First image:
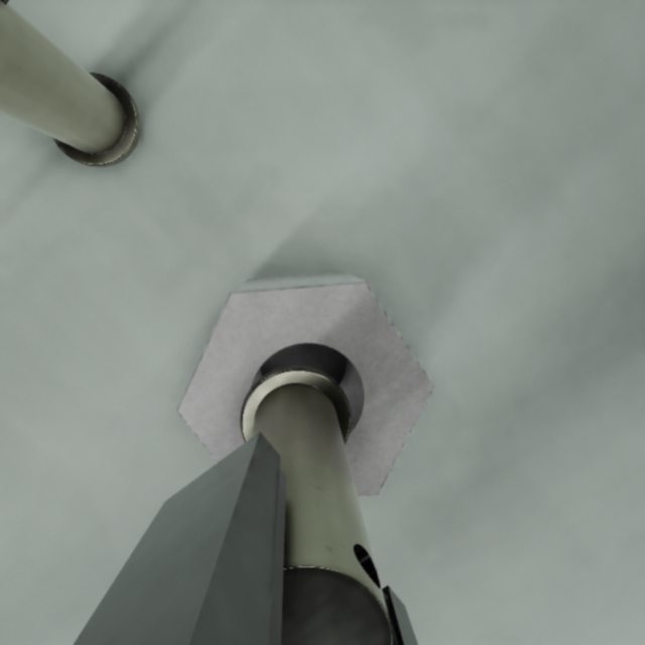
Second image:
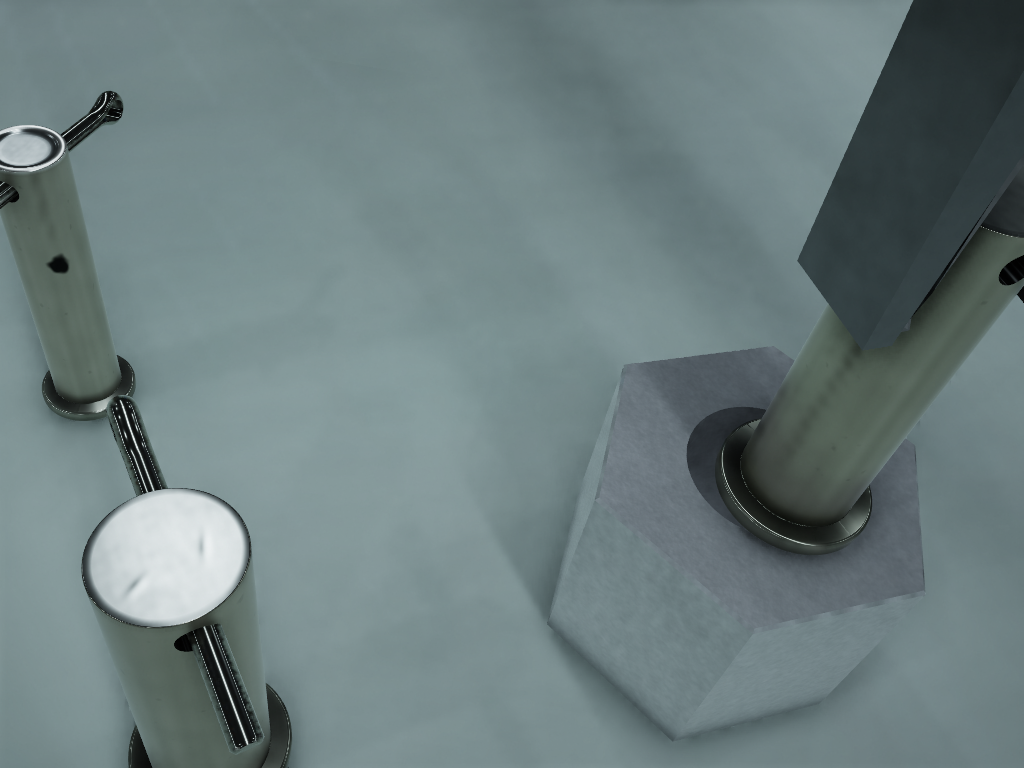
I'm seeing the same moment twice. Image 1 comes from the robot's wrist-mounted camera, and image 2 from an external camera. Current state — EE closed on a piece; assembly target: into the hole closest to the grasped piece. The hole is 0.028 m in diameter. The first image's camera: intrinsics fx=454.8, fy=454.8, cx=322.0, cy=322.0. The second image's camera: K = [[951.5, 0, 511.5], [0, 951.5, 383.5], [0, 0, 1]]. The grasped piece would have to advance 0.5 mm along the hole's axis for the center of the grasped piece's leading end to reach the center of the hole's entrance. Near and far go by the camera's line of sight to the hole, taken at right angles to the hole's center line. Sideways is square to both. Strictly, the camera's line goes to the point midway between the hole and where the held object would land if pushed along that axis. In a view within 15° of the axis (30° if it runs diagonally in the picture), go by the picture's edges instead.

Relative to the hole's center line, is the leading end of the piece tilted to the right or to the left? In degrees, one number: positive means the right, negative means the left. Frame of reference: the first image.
0
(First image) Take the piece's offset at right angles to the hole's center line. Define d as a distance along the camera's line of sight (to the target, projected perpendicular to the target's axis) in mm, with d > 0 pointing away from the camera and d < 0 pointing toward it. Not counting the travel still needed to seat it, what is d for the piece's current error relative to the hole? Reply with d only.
4.2
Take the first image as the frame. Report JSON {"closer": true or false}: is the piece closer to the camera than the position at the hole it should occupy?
{"closer": false}
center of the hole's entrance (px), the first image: [307, 399]
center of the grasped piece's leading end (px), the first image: [296, 417]
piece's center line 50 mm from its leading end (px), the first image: [298, 555]
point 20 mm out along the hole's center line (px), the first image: [311, 431]
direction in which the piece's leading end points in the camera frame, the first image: [-0.06, -0.17, 0.98]
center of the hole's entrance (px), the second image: [765, 469]
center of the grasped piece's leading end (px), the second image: [789, 488]
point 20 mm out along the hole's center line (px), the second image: [809, 395]
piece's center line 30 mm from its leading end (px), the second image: [866, 373]
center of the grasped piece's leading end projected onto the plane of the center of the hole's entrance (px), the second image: [788, 490]
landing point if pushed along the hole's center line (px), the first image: [296, 416]
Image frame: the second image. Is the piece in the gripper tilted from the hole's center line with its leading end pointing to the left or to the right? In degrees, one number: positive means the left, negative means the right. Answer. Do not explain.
+1
